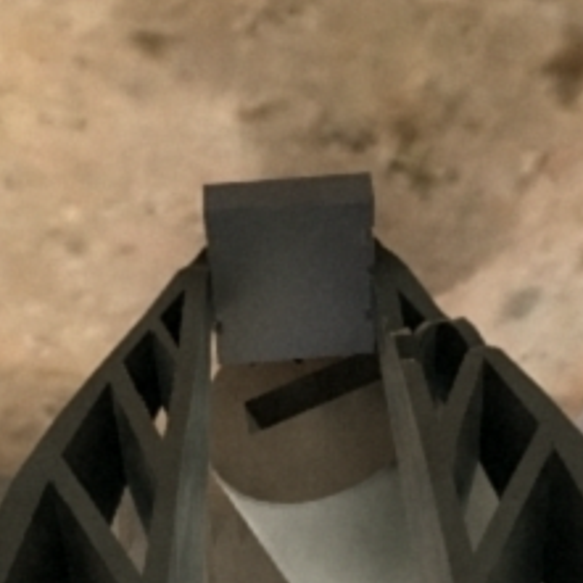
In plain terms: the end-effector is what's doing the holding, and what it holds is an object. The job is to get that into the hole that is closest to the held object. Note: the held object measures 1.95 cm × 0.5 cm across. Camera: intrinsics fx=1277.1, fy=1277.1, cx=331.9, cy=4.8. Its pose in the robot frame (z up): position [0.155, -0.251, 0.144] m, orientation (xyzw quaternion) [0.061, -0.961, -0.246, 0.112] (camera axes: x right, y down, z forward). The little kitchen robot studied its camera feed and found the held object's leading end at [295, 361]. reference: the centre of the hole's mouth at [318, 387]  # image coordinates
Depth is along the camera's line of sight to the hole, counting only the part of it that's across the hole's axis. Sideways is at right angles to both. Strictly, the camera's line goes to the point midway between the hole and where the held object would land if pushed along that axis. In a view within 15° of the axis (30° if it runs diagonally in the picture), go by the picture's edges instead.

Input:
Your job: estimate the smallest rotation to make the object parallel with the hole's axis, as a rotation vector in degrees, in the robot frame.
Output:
[3, 2, 20]

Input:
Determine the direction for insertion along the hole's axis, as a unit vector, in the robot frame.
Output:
[-0.52, 0.85, 0.00]

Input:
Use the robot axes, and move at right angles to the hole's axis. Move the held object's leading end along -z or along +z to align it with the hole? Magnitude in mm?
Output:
2.6 mm +z

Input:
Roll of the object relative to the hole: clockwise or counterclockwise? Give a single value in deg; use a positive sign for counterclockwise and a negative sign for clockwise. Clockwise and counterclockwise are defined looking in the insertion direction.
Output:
-6

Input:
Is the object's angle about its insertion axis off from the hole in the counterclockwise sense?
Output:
No.

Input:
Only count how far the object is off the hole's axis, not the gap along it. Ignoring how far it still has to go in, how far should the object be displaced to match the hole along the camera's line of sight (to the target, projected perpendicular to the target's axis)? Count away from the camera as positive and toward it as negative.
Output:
-2.9 mm

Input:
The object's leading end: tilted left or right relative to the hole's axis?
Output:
Left

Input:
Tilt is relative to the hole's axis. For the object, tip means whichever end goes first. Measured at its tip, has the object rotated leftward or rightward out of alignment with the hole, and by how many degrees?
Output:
Leftward, 18°

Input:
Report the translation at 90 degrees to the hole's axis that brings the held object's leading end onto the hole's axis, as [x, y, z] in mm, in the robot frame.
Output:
[-1.3, -0.8, 2.6]
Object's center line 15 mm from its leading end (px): [291, 275]
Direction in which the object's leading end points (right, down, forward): [0.02, 0.84, 0.54]
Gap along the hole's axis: 3.2 mm
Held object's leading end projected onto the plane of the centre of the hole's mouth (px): [304, 376]
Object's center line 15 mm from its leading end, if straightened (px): [249, 282]
